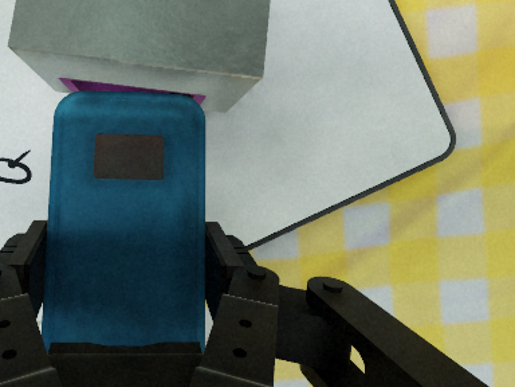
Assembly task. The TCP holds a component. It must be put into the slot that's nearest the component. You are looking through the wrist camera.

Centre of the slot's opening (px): (133,93)
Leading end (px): (130,97)
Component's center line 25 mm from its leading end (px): (128,161)
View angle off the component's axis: 78°
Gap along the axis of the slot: 9 mm
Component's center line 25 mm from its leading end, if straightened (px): (122,161)
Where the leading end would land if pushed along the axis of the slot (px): (133,75)
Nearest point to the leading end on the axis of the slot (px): (130,111)
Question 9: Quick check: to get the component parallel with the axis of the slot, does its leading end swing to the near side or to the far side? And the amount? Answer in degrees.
Near side, 1°
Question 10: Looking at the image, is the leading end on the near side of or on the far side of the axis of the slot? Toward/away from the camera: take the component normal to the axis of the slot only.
Near side
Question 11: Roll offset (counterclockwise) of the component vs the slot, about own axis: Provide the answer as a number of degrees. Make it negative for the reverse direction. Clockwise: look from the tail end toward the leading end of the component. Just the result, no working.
-4
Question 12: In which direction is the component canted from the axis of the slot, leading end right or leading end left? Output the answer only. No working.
Left
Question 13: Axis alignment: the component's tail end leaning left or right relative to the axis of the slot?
Right
